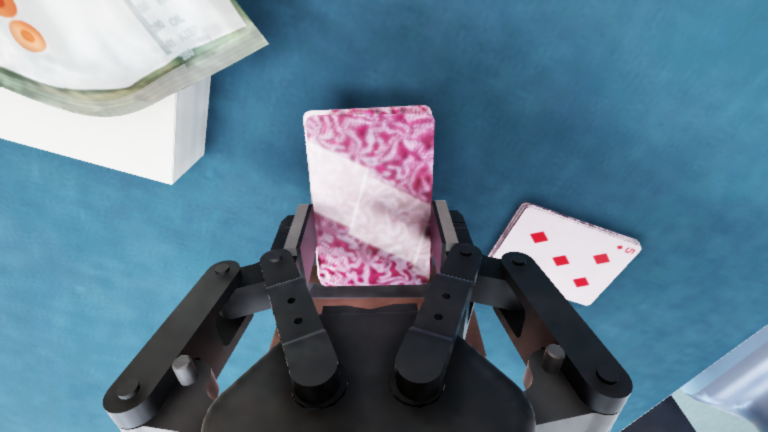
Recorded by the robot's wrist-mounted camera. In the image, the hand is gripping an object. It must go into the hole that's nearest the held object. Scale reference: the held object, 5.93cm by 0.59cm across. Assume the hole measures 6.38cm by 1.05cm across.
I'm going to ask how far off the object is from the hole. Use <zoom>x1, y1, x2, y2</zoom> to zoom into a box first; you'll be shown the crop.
<zoom>200, 80, 530, 410</zoom>
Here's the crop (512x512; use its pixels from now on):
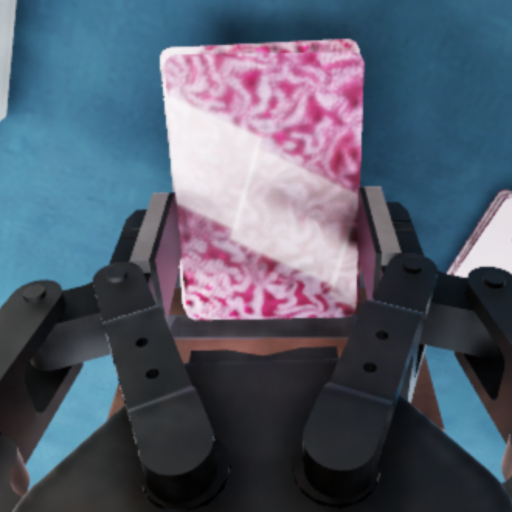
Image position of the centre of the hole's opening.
[264, 326]
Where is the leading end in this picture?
[271, 314]
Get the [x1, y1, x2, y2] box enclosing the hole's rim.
[170, 315, 360, 337]
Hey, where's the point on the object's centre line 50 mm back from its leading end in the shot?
[266, 175]
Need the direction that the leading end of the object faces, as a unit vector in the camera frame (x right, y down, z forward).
[0.03, 0.93, 0.36]
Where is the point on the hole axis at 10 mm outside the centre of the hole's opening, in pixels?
[263, 303]
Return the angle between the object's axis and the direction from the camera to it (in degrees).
59°
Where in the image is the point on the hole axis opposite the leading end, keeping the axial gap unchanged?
[264, 322]
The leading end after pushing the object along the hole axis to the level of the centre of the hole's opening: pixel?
[271, 318]
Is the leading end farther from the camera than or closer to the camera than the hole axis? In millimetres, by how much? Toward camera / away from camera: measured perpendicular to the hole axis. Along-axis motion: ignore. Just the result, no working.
Farther, 3.6 mm
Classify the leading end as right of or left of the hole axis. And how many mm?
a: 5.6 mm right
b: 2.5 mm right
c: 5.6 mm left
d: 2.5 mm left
b
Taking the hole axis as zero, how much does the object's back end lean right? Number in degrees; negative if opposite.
0
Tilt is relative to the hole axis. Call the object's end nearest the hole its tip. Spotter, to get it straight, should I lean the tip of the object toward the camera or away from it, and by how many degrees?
Away from the camera, 11°
